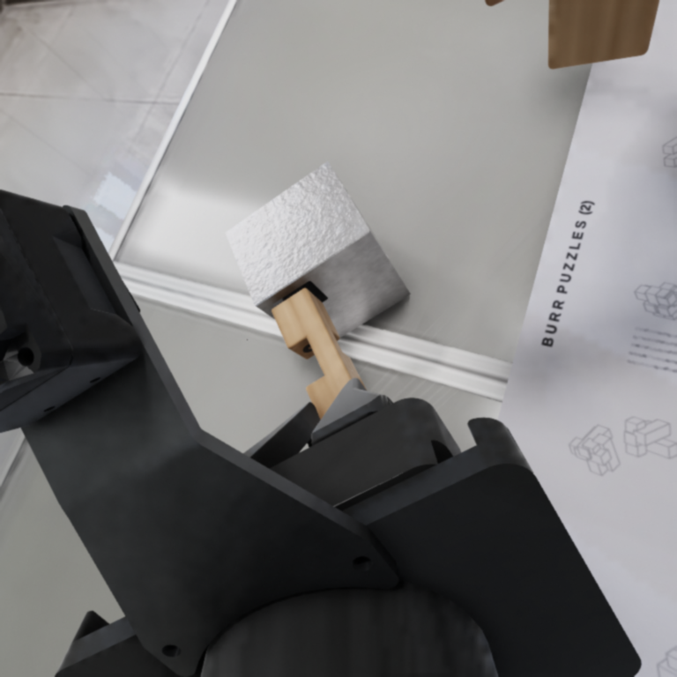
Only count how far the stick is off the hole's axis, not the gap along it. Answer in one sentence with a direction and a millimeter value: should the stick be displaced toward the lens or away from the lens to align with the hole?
It should be displaced 4.0 mm away from the lens.
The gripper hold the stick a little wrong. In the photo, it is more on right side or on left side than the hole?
Left side
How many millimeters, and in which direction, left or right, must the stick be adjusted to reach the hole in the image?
2.4 mm, right
